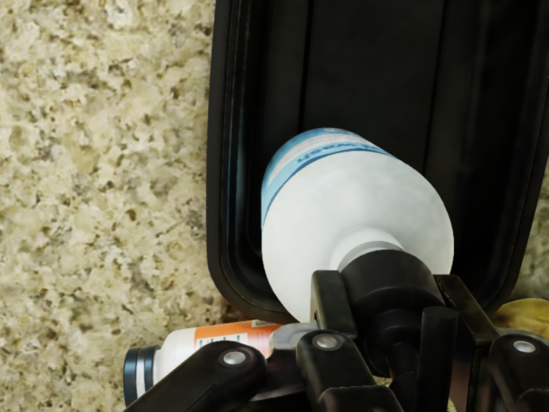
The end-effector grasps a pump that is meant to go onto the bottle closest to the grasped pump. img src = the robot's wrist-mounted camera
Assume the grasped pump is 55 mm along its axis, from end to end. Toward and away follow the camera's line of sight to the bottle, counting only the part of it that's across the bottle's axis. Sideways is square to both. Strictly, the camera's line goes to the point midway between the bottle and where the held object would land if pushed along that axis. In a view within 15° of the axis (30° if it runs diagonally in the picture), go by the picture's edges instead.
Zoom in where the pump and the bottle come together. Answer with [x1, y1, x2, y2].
[270, 162, 520, 412]
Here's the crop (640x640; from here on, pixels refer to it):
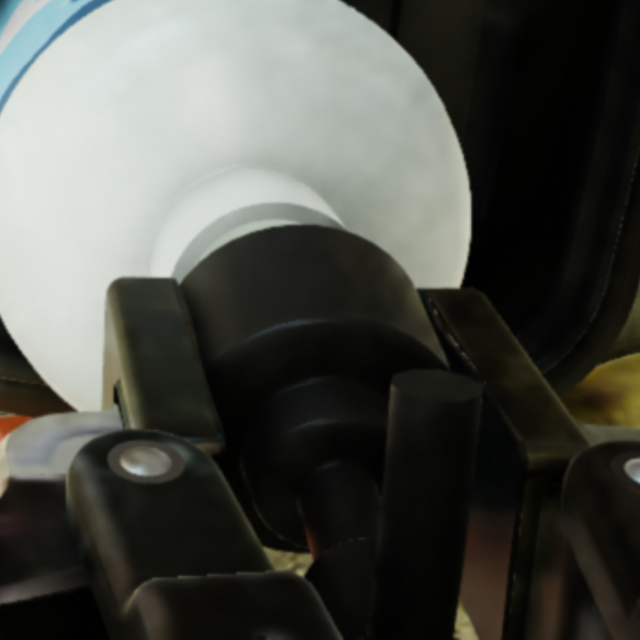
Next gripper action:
Swing the pump's tail end 8° to the right and 11° toward the viewer, pivoting on its leading end. Then slide it straight on.
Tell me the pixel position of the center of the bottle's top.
(271, 304)
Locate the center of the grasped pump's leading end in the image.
(291, 335)
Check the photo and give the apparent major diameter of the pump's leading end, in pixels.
264
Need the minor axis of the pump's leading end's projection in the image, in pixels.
217
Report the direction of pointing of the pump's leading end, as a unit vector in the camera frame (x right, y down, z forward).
[0.00, -0.42, 0.91]
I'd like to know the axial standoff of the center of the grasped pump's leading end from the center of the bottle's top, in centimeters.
1.1
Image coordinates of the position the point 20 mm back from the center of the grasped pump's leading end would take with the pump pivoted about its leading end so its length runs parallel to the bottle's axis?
(333, 406)
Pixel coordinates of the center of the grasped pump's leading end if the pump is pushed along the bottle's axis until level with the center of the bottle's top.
(271, 301)
